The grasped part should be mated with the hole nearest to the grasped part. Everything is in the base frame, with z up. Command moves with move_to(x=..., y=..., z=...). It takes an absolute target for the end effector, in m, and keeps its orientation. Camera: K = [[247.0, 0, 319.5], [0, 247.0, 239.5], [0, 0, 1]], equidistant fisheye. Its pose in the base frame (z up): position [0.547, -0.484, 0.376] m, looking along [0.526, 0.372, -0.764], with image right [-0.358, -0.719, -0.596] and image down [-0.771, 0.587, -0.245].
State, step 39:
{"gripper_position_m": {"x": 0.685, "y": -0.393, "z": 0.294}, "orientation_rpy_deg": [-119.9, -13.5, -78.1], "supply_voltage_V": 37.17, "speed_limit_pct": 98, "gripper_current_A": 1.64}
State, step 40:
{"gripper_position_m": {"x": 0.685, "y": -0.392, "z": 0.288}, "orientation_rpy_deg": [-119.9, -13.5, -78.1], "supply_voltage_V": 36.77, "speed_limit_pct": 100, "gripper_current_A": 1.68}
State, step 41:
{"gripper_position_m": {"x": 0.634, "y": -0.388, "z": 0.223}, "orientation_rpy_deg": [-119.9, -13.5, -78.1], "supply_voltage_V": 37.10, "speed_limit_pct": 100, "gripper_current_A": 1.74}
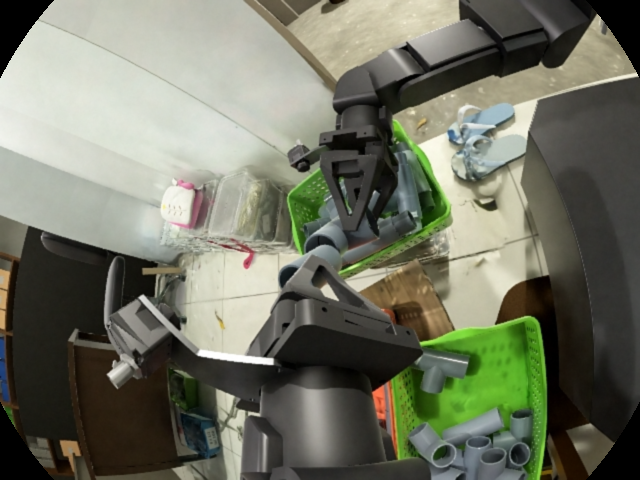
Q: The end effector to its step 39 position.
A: move_to(x=0.685, y=-0.393, z=0.294)
